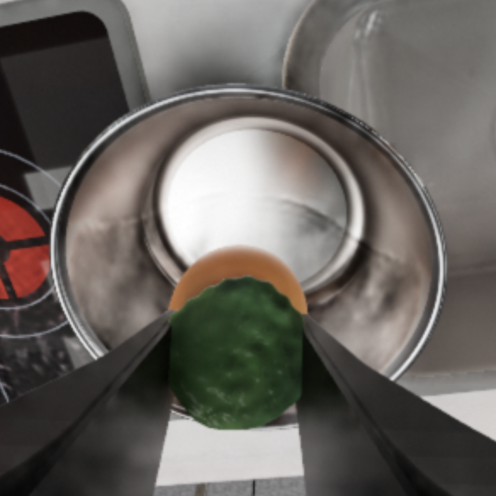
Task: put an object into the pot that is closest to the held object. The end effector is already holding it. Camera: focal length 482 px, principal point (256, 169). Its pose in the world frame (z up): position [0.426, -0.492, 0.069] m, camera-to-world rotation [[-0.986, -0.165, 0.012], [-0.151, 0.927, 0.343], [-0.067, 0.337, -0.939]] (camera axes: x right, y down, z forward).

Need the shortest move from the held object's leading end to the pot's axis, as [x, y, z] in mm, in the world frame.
[0.5, -4.5, 0.0]
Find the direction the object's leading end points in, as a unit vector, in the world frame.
[0.00, 0.38, -0.93]
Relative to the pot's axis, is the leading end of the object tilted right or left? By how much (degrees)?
0 degrees
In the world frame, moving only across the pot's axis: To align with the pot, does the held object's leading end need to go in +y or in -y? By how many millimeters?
4.5 mm -y
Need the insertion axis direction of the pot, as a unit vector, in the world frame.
[0.00, 0.00, -1.00]
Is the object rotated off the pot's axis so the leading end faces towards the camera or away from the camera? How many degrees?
22 degrees away
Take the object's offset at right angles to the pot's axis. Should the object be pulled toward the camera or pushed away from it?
pulled
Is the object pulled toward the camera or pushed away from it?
pushed
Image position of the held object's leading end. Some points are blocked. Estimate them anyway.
(239, 307)
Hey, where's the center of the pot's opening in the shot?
(242, 279)
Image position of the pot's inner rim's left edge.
(57, 247)
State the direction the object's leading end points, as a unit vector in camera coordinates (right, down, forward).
[0.00, 0.04, 1.00]
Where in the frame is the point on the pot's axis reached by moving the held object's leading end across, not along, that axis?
(240, 293)
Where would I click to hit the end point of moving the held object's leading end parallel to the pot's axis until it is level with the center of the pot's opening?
(242, 291)
